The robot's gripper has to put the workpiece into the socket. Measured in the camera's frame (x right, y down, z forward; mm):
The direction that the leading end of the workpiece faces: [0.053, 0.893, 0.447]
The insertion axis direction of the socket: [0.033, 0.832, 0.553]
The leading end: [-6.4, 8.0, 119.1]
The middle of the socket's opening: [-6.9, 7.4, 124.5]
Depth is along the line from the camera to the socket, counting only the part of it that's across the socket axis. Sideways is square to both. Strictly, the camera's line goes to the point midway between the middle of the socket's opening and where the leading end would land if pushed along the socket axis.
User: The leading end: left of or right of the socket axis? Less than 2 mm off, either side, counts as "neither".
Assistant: neither

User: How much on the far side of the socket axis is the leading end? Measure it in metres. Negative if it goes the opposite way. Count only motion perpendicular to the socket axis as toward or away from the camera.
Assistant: -0.0049

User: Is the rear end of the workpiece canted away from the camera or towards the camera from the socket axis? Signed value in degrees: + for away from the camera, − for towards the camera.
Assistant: 7
